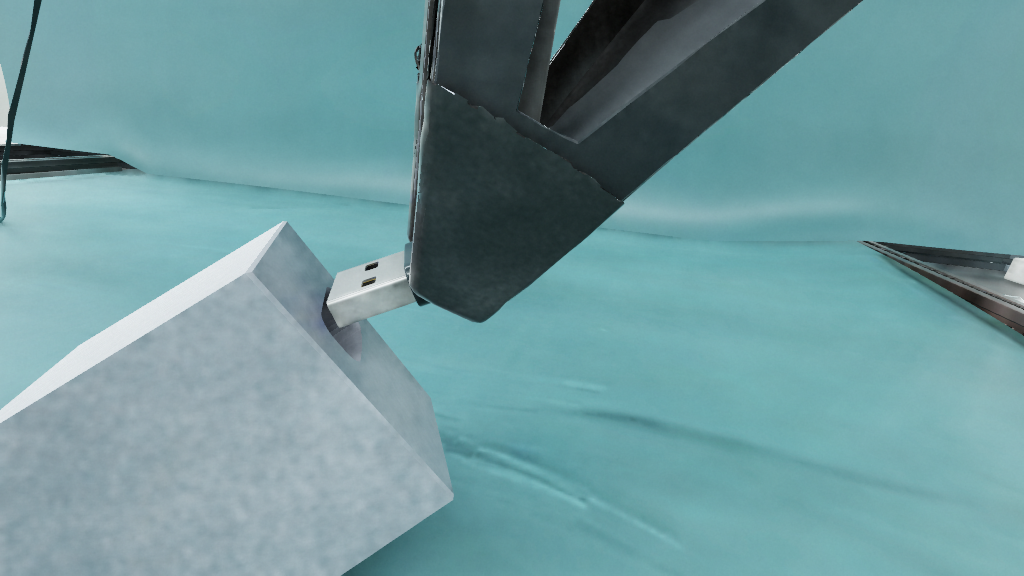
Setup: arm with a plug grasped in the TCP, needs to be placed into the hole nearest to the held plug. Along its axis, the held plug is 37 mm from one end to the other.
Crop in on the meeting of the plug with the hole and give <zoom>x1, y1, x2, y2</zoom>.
<zoom>190, 200, 440, 450</zoom>
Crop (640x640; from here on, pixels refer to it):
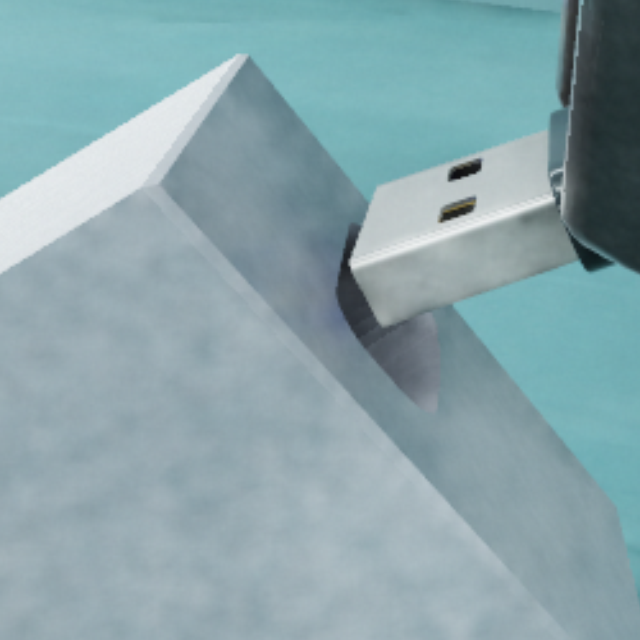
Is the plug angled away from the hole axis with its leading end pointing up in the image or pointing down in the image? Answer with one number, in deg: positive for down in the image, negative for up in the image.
-14
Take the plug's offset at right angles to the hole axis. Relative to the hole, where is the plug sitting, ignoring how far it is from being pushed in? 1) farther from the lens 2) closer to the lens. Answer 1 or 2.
2
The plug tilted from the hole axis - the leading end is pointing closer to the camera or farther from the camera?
farther
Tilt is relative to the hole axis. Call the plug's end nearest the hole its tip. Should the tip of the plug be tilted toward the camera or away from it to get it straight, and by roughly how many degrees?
Toward the camera, 2°
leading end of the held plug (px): [380, 252]
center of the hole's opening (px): [392, 313]
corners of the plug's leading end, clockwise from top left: [378, 183], [407, 242], [383, 331], [348, 265]
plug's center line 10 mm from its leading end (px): [538, 199]
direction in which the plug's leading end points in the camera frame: [-0.94, 0.32, -0.07]
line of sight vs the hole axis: 75 degrees
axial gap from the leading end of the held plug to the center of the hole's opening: 2.9 mm
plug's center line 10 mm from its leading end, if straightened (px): [521, 164]
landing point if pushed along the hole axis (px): [339, 278]
